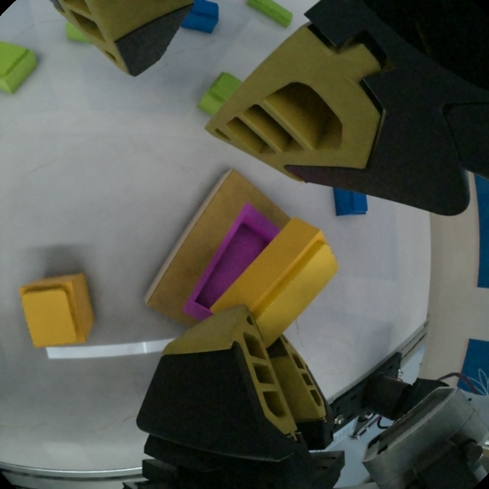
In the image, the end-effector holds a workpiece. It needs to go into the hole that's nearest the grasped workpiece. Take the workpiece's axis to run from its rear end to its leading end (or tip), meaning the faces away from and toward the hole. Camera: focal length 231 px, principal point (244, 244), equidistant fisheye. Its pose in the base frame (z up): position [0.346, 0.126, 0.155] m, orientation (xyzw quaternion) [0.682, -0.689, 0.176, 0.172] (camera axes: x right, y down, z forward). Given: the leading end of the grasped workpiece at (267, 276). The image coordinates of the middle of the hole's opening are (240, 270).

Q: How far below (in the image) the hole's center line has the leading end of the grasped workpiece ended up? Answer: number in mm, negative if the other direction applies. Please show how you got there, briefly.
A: Leading end at (267, 276), hole at (240, 270)
Gap along the axis ≈ 30.9 mm
Pushed straight in, it lands at (241, 271)
Its miss has a component of 0.6 px down in the image
Scale that way ≈ 1.51 px/mm
Offset = 0.6 / 1.51 = 0.4 mm
So: 0.4
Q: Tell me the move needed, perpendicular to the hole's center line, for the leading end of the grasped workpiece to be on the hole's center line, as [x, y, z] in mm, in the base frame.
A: [0.4, 0.1, 0.0]
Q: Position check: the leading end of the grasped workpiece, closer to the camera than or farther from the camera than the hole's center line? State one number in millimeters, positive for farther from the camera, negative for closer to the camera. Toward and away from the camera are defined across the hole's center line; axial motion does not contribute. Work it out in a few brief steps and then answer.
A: Leading end at (267, 276), hole at (240, 270)
Gap along the axis ≈ 30.9 mm
Pushed straight in, it lands at (241, 271)
Its miss has a component of 0.3 px farther from the camera
Scale that way ≈ 1.34 px/mm
Offset = 0.3 / 1.34 = 0.2 mm
So: 0.2
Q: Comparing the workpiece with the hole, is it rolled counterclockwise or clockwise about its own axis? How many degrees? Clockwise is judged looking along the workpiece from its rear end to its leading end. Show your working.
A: Across its leading end, its midline runs from (228, 318) to (305, 233)
Matched to the hole, that would run from (230, 319) to (303, 231)
So it's rolled about 4° clockwise
So: Clockwise, 4°
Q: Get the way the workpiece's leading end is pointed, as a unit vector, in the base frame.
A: [0.42, 0.07, -0.91]
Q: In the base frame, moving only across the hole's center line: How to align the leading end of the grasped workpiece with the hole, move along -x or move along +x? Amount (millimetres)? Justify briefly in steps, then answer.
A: Move down in the image ≈ -0.4 mm, along [-0.97, 0.24, 0.00]
Move farther from the camera ≈ -0.2 mm, along [-0.24, -0.97, 0.00]
x: -0.4 × -0.97 + -0.2 × -0.24 = 0.4 mm
So: +x, 0.4 mm
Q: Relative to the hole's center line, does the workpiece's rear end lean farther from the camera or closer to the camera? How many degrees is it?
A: Farther, 10°
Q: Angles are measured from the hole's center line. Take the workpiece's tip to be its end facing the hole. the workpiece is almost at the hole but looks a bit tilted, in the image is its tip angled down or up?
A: its tip is angled up.
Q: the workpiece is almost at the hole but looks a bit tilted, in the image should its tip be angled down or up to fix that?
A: its tip should be angled down.
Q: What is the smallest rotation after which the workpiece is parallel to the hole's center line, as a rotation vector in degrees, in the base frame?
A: [-4, 25, 0]
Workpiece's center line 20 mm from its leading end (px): (290, 297)
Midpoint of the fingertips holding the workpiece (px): (244, 313)
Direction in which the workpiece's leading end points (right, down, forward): [-0.49, -0.41, 0.76]
